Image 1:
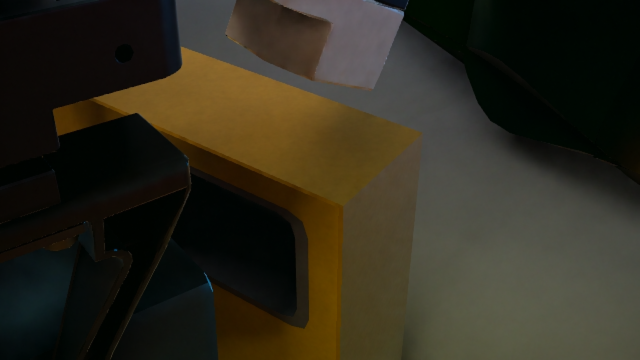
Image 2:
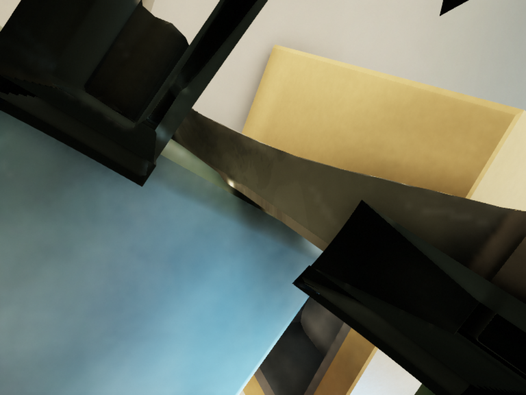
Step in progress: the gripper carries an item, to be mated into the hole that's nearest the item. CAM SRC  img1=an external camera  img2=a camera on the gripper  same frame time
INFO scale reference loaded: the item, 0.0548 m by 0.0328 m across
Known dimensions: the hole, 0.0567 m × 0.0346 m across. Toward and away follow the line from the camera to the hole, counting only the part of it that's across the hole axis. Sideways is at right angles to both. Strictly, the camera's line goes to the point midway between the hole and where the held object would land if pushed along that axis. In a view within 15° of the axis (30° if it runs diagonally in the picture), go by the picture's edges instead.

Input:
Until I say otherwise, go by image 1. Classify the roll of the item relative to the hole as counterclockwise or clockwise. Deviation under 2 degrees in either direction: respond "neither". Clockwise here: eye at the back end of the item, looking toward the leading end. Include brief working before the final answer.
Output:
Across its leading end, its midline runs from (161, 220) to (172, 316)
Matched to the hole, that would run from (163, 222) to (171, 315)
So it's rolled about 3° counterclockwise
So: Counterclockwise
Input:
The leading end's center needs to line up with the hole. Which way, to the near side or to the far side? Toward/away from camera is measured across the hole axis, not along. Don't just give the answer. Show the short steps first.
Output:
Image 1: leading end at (167, 270), hole at (210, 231)
Image 2: leading end at (242, 305), hole at (295, 295)
Let g be the gap along the axis, d the offset away from image 1's camera, and s the offset downward in image 1
s ≈ 1.1 mm
In image 1 it looks 14.1 mm out along the axis: 0.85 g + 0.53 d = 14.1
In image 2 it looks 1.8 mm across the axis (down is positive): -0.99 d + 0.15 s = 1.8
Solving: g = 17.6 mm, d = -1.7 mm
So: Far side
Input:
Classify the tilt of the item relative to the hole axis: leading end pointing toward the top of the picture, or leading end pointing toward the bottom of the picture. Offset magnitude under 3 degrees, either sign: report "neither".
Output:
Down
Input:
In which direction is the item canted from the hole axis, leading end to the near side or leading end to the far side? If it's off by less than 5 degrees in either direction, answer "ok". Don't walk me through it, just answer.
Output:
Near side
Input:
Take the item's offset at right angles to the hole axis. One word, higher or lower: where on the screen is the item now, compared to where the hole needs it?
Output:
lower
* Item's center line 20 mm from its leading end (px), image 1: (90, 302)
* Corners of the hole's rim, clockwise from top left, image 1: (125, 143), (294, 220), (297, 322), (143, 240)
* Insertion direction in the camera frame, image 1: [0.58, -0.49, 0.66]
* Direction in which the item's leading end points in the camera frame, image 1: [0.80, -0.31, 0.52]
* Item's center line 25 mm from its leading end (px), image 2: (163, 286)
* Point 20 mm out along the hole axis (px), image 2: (236, 298)
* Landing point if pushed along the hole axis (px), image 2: (294, 302)
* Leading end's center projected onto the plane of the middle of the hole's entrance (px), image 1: (215, 232)
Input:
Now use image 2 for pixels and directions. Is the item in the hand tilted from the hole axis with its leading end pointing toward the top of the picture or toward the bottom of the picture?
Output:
Down
